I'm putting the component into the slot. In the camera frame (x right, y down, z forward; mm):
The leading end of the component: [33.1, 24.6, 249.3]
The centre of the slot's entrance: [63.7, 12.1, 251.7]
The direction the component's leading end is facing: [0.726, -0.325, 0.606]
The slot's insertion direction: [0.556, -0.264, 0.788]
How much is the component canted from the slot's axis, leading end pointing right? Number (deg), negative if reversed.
13
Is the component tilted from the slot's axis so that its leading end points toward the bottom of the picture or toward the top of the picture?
Up
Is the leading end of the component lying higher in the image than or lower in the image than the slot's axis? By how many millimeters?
Lower, 11.1 mm
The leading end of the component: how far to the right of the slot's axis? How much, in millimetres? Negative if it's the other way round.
-22.0
